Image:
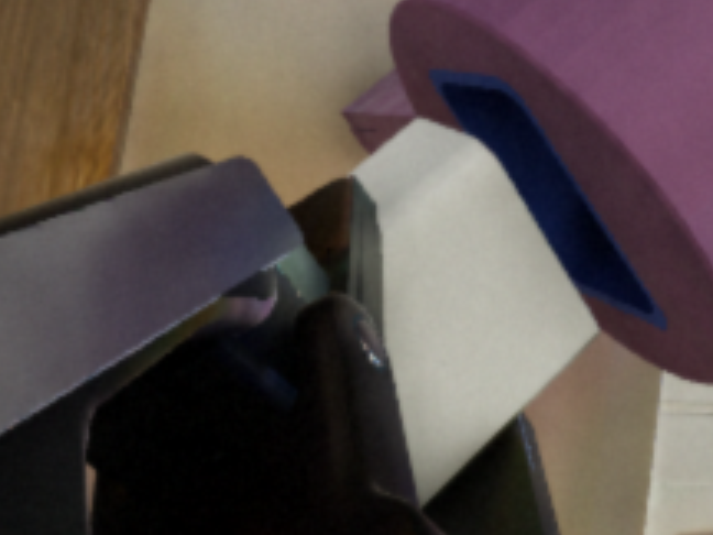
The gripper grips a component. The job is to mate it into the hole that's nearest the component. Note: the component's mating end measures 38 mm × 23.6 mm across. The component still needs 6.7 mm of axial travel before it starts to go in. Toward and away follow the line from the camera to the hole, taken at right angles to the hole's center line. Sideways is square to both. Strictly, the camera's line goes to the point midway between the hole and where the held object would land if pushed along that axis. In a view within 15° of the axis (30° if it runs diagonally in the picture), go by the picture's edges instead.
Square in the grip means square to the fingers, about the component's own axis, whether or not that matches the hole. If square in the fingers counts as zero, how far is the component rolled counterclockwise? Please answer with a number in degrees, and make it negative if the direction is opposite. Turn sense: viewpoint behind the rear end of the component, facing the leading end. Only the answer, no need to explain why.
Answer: -2
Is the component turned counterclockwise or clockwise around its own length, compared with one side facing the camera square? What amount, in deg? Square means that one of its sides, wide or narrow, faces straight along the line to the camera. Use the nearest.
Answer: Clockwise, 31°
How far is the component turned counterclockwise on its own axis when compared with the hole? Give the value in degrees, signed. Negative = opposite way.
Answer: -6
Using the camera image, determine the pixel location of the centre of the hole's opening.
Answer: [542, 194]
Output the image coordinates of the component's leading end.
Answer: [510, 221]
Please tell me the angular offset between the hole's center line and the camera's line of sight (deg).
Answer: 73°
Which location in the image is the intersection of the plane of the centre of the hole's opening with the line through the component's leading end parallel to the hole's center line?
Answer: [541, 193]
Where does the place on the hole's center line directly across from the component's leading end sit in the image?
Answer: [511, 223]
